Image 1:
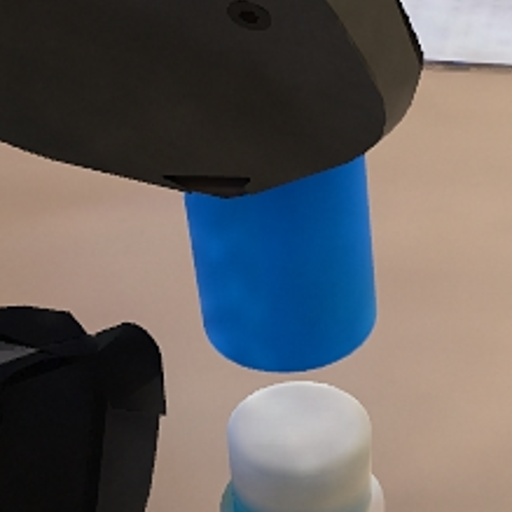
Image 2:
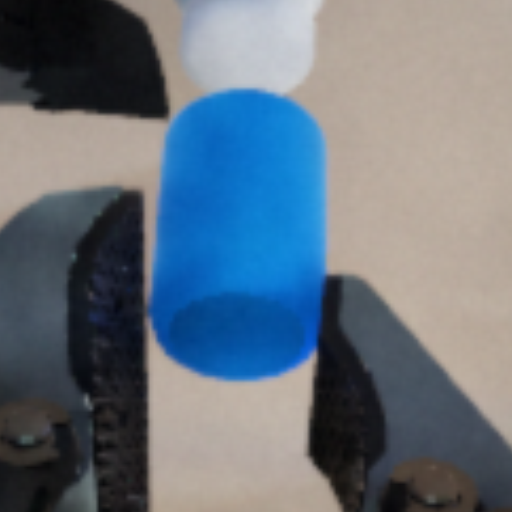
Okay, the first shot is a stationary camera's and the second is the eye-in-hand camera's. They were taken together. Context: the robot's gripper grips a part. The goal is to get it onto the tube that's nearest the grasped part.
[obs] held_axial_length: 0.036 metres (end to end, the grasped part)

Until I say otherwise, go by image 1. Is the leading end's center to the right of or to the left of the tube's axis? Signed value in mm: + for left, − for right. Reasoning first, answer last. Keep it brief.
Leading end at (291, 317), tube at (299, 424)
Gap along the axis ≈ 20.9 mm
Pushed straight on, it lands at (296, 422)
Its miss has a component of 3.0 px left
Scale that way ≈ 6.63 px/mm
Offset = 3.0 / 6.63 = 0.5 mm
So: +0.5
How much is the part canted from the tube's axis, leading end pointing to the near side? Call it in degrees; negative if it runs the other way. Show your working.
If it were straight, the part would be seen about 51° from end-on
It's seen about 51° from end-on
Its rear end leans 51 - 51 = 0°
So: 0
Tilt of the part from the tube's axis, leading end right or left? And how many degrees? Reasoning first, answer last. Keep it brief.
Leading end at (291, 317)
20 mm back along its center line: (277, 201)
If it were straight, that would be at (285, 202)
The difference has a component of 7.6 px left
At about 7.53 px/mm, that's 7.6 / 7.53 = 1.0 mm
Its rear end leans asin(1.0 / 20) = 3° that way, so its leading end points right
So: right, 3°
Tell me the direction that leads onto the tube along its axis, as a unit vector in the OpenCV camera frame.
[-0.08, 0.71, 0.69]
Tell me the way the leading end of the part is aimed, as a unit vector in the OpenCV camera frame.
[-0.03, 0.72, 0.69]
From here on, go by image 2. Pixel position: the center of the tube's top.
(246, 57)
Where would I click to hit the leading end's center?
(244, 149)
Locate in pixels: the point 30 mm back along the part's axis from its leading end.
(238, 302)
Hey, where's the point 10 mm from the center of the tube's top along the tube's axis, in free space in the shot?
(245, 101)
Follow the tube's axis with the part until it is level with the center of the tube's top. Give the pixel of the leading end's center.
(247, 55)
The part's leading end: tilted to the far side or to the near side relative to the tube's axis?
far side
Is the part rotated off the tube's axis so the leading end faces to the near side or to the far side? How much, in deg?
far side, 3°
